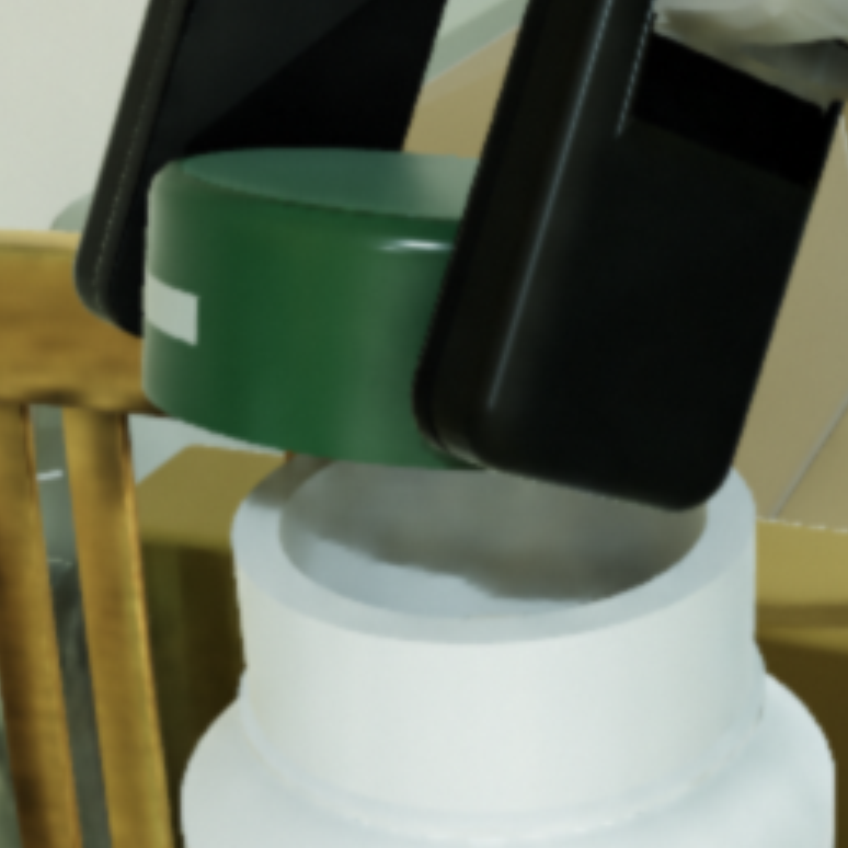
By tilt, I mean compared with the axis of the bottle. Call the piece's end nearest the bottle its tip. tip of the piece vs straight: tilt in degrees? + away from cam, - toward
-10°
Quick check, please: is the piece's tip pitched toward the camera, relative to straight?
Yes
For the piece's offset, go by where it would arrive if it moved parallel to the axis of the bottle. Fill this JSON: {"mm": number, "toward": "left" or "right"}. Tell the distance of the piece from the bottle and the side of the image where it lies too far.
{"mm": 4.9, "toward": "left"}
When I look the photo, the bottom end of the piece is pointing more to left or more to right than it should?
left
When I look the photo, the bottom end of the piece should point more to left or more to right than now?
right
